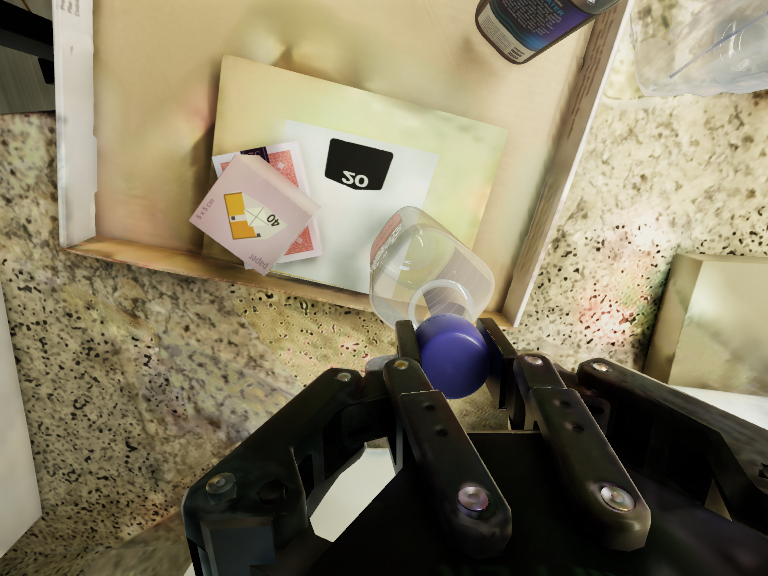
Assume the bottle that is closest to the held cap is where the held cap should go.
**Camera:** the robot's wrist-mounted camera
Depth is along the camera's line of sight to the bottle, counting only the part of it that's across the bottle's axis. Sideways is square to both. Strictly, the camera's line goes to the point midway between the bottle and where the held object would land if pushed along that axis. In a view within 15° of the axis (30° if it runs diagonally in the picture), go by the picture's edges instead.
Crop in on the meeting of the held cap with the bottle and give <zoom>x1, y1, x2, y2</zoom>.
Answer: <zoom>390, 310, 500, 420</zoom>
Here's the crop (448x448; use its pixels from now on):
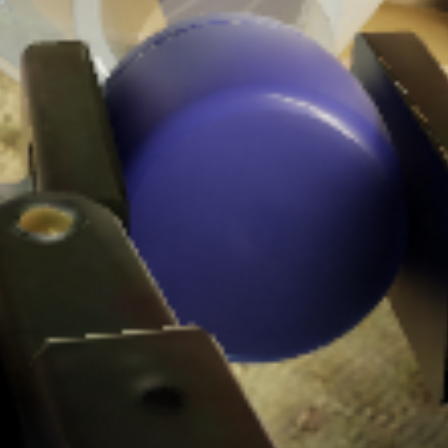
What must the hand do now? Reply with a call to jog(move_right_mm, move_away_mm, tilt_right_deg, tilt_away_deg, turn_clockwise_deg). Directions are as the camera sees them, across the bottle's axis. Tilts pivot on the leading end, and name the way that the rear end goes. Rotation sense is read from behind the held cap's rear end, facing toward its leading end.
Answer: jog(4.5, -1.9, 0, 2, 0)
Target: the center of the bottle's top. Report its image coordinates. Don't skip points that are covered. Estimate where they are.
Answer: (235, 65)
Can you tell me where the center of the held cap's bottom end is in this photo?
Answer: (221, 139)
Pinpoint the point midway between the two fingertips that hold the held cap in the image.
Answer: (218, 117)
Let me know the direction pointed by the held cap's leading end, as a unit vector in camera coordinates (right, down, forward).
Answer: [-0.01, -0.27, 0.96]
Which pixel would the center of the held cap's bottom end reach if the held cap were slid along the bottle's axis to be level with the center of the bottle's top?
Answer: (204, 94)
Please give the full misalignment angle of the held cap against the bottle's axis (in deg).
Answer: 2
